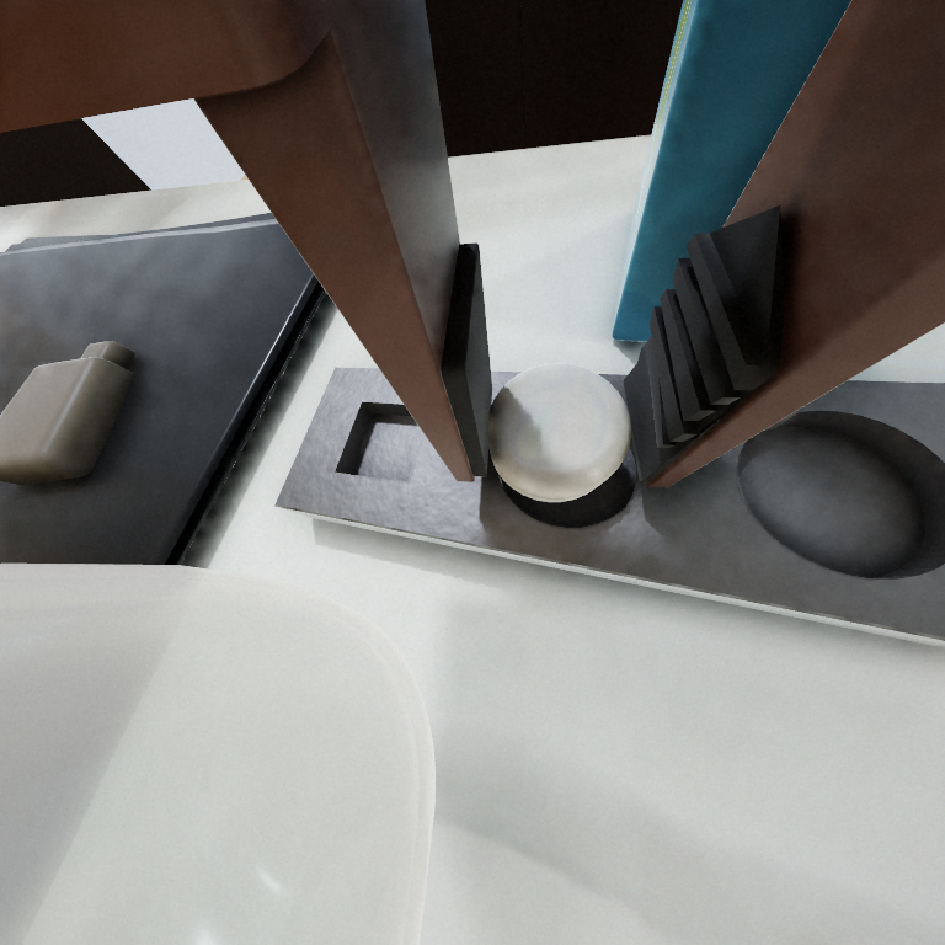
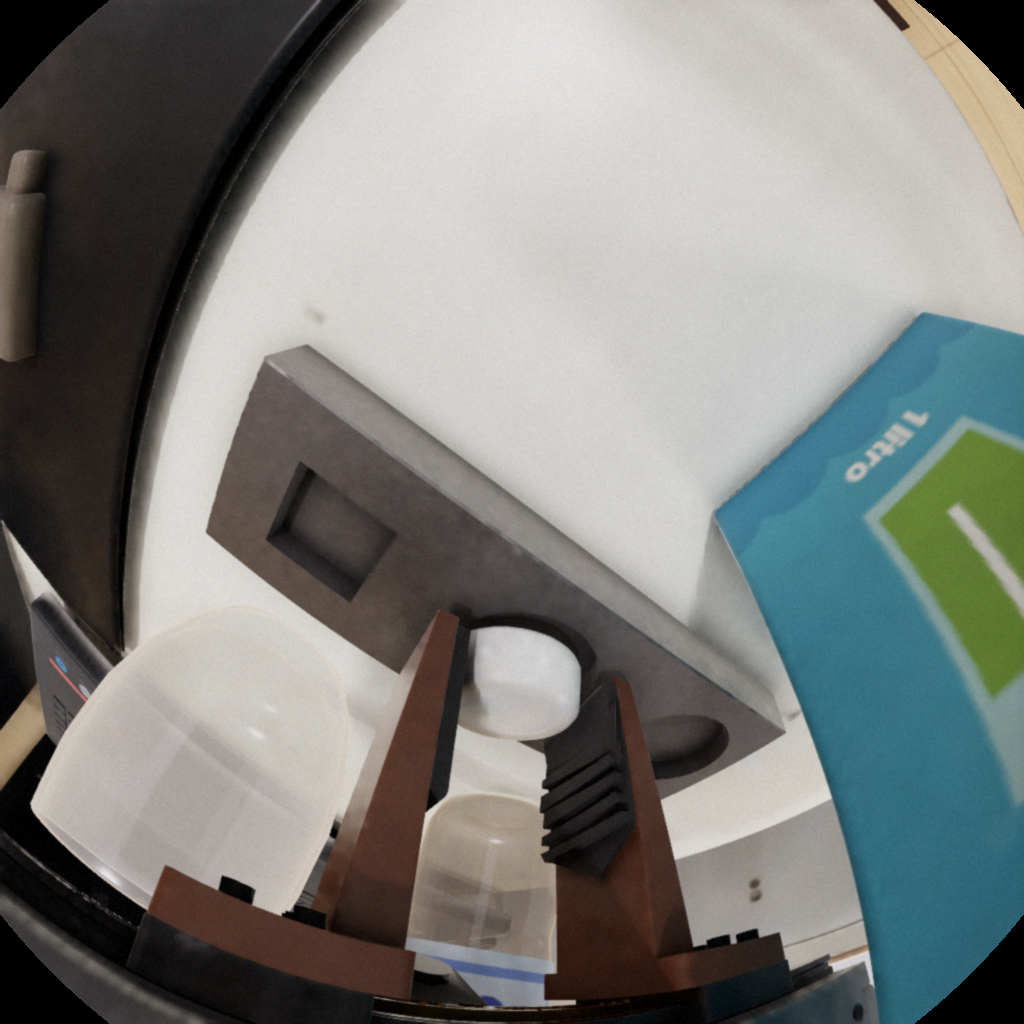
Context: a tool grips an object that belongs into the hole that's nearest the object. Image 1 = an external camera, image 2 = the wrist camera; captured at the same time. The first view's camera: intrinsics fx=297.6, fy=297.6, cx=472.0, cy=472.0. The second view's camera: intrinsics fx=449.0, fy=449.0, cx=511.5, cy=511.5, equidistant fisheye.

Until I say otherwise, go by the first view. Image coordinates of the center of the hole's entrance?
(566, 457)

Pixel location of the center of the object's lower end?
(550, 441)

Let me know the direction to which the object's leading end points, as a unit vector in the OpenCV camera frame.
[0.14, 0.23, 0.96]

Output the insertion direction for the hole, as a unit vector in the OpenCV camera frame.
[0.22, 0.36, 0.91]

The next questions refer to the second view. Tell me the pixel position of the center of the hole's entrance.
(522, 669)

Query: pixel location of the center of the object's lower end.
(511, 667)

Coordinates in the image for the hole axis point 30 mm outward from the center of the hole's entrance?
(504, 775)

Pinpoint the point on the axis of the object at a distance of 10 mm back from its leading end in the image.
(506, 705)

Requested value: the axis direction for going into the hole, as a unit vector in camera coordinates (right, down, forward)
[0.13, -0.46, 0.88]

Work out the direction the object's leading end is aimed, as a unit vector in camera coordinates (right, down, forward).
[0.11, -0.60, 0.79]

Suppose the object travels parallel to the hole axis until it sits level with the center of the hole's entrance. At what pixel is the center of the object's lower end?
(513, 655)

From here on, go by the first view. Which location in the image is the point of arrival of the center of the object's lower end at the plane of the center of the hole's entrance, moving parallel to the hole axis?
(550, 448)

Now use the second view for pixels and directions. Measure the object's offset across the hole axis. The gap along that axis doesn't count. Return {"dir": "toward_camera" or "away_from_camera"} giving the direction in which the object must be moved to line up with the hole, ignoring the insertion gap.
{"dir": "away_from_camera"}

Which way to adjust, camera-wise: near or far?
Far.

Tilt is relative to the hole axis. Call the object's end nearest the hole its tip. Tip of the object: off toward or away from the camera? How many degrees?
Toward, 9°

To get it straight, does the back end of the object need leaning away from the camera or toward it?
Toward the camera

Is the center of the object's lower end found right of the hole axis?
No

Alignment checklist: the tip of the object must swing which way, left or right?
right

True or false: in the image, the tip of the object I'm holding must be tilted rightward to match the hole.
True
